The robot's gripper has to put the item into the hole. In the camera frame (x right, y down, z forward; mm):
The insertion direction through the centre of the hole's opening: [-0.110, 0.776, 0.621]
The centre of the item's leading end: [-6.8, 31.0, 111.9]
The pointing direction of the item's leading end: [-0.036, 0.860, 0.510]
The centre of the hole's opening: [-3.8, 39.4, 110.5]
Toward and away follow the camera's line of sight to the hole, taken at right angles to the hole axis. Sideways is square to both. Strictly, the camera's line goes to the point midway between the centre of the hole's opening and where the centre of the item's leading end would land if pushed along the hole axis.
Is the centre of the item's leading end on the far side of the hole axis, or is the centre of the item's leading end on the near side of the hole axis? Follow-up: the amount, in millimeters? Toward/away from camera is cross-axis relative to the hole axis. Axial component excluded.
6.0 mm to the far side
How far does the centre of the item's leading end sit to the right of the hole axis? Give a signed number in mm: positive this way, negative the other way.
-4.1
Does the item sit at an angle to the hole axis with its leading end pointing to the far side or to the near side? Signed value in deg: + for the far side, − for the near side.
-8
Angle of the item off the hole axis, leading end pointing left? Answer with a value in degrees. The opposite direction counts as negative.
-5
